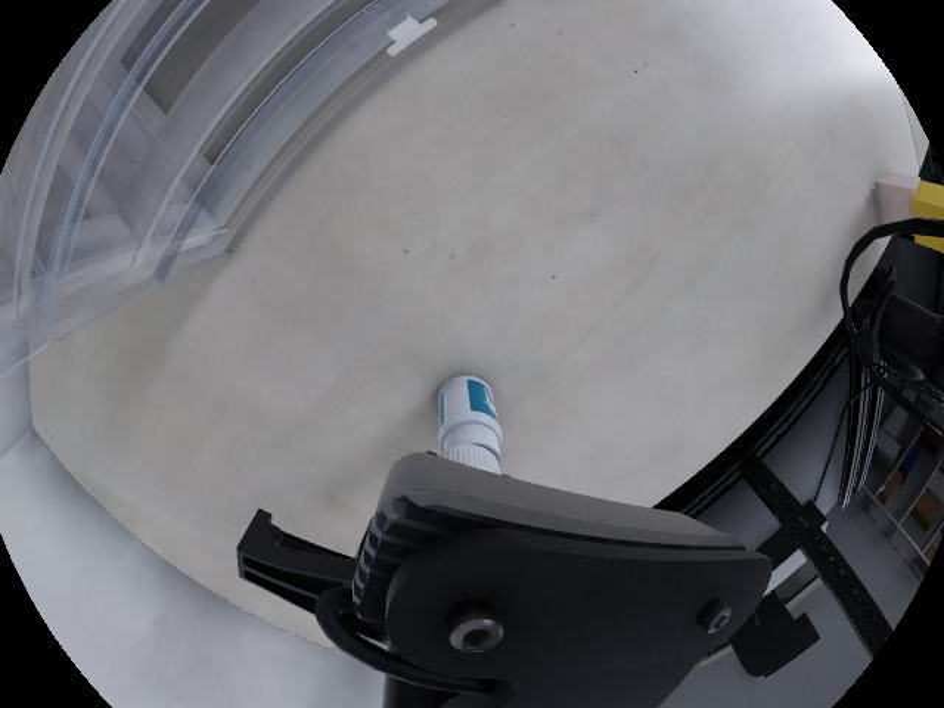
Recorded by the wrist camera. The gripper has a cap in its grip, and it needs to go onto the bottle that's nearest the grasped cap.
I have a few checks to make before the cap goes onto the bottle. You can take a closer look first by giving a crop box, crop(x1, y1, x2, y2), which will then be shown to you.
crop(370, 380, 520, 530)
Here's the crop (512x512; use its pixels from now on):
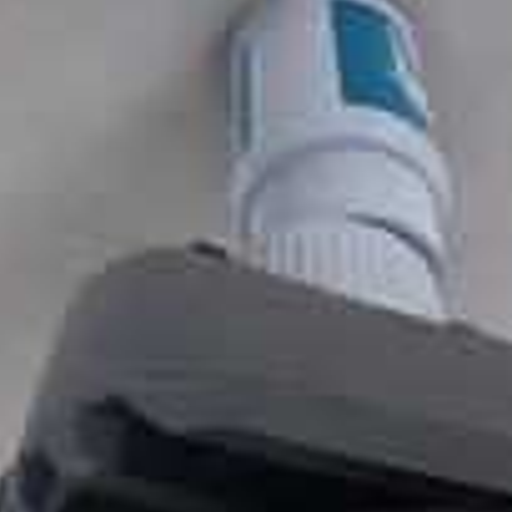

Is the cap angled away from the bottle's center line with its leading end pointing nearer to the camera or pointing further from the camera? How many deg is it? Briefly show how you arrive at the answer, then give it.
Leading end at (324, 307)
10 mm back along its center line: (328, 350)
If it were straight, that would be at (328, 352)
The difference has a component of 2.2 px nearer to the camera
At about 4.54 px/mm, that's 2.2 / 4.54 = 0.5 mm
Its tail end leans asin(0.5 / 10) = 3° that way, so its leading end points further from the camera
Answer: 3 degrees further

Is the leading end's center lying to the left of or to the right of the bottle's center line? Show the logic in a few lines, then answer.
Leading end at (324, 307), bottle at (350, 289)
Gap along the axis ≈ 1.4 mm
Pushed straight on, it lands at (324, 301)
Its miss has a component of 27.0 px to the left
Scale that way ≈ 6.32 px/mm
Offset = 27.0 / 6.32 = 4.3 mm
Answer: left

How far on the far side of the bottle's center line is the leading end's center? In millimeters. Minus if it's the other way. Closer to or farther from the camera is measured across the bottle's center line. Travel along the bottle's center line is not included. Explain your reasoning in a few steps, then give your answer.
Leading end at (324, 307), bottle at (350, 289)
Gap along the axis ≈ 1.4 mm
Pushed straight on, it lands at (324, 301)
Its miss has a component of 9.3 px further from the camera
Scale that way ≈ 4.56 px/mm
Offset = 9.3 / 4.56 = 2.0 mm
Answer: 2.0

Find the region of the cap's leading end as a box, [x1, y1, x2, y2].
[211, 217, 436, 387]

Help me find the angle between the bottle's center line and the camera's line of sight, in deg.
43

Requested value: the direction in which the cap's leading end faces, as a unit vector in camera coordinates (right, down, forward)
[-0.07, -0.37, 0.93]

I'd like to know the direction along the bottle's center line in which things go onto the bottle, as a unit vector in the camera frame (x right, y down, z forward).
[-0.08, -0.42, 0.91]
